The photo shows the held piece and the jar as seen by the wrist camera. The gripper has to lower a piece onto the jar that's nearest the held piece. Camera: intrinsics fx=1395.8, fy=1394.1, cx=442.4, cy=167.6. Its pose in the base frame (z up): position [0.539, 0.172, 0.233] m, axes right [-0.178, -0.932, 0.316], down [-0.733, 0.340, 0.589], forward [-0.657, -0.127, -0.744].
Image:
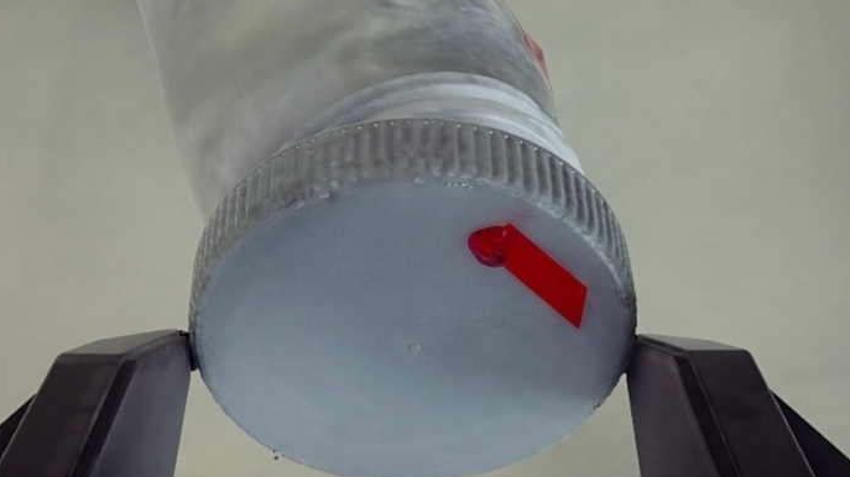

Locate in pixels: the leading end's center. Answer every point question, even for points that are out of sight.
(412, 289)
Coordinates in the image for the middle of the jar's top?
(425, 254)
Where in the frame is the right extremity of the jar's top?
(583, 179)
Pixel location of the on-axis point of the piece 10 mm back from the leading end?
(414, 351)
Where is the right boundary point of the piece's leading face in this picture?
(624, 233)
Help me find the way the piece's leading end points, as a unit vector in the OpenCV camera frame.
[-0.03, -0.62, 0.78]
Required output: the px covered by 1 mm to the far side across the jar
5.7
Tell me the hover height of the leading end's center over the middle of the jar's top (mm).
10.8 mm
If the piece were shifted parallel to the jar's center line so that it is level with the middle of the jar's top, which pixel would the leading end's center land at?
(386, 231)
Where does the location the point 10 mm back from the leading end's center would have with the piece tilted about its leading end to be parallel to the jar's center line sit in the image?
(439, 347)
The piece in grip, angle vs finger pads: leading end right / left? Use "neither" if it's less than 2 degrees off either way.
neither
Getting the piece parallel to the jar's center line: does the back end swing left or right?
right
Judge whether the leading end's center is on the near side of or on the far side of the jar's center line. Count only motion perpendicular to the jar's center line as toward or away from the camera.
near side
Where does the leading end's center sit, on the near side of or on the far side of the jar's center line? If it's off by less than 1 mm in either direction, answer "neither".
near side
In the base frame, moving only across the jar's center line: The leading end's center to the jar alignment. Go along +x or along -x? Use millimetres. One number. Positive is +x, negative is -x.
-6.1
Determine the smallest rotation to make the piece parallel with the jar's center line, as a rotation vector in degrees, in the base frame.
[16, -3, 0]
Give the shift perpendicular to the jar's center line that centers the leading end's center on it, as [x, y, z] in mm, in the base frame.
[-6.1, -3.9, 0.0]
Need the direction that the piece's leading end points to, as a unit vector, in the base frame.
[-0.05, -0.28, -0.96]
